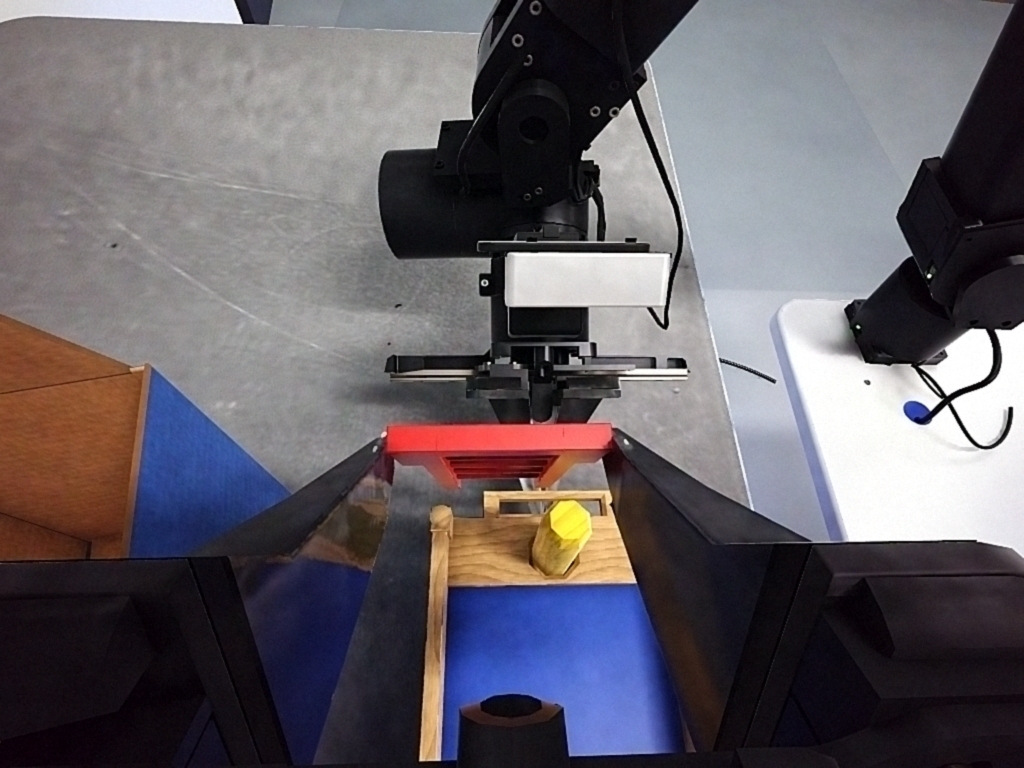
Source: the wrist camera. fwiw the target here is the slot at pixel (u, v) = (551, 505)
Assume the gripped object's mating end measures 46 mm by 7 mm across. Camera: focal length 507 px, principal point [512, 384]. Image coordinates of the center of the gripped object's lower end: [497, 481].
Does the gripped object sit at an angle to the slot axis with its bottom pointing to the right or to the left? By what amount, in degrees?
2 degrees left

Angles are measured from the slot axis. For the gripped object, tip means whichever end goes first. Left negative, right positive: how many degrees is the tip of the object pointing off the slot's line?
-2°

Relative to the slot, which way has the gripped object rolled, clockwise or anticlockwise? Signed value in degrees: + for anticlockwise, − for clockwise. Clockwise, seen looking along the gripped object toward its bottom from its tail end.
0

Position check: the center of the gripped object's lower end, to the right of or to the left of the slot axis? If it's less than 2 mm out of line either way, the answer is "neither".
Left

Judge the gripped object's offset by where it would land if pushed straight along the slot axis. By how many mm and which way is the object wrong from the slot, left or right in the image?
25.8 mm left
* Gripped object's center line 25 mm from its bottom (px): [497, 474]

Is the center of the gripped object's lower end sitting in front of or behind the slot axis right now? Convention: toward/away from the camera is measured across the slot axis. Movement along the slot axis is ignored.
Behind

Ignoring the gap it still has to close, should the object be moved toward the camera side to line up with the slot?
Yes

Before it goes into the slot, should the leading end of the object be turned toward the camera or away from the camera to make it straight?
toward

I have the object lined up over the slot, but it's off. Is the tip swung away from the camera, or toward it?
Away from the camera.
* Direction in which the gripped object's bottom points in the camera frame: [-0.04, 0.30, 0.95]
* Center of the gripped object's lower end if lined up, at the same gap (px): [553, 498]
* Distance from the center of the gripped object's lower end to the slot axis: 25.9 mm
